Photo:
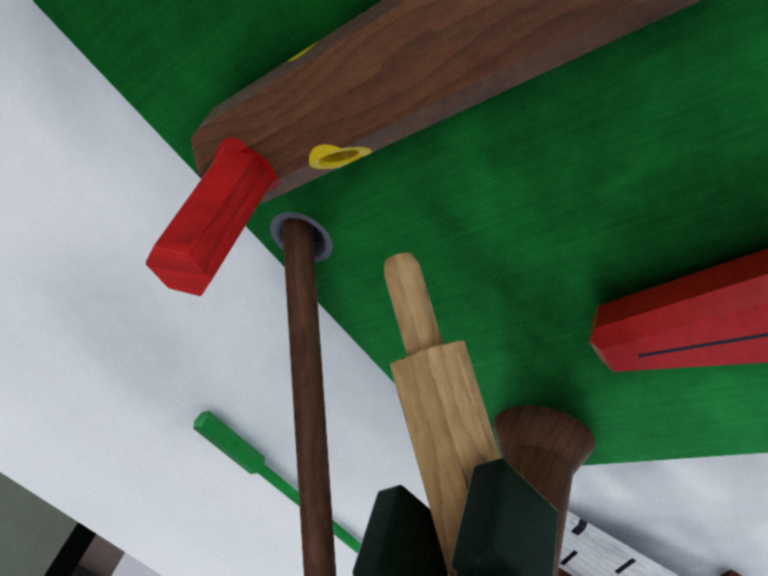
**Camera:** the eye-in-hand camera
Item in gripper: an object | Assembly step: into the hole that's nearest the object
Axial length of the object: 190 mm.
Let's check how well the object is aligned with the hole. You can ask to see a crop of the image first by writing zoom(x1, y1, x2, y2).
zoom(200, 80, 570, 450)
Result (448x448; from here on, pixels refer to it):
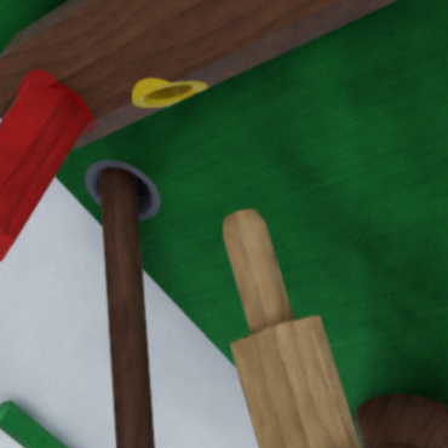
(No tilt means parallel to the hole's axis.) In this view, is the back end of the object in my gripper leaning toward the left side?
No
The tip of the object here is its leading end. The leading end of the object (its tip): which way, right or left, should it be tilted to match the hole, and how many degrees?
Right, 4°
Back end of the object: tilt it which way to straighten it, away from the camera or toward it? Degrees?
Away from the camera, 9°
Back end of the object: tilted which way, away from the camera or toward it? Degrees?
Toward the camera, 9°
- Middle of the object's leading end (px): (239, 214)
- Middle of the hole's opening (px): (170, 94)
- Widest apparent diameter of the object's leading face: 39 px
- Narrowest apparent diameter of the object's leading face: 11 px
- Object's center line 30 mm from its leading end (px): (287, 376)
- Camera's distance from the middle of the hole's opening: 15.6 cm
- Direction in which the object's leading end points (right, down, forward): [-0.27, -0.93, 0.25]
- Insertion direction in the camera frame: [-0.21, -0.97, 0.09]
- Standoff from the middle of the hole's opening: 24.1 mm
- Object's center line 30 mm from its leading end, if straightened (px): (276, 379)
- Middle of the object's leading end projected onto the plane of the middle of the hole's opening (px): (211, 85)
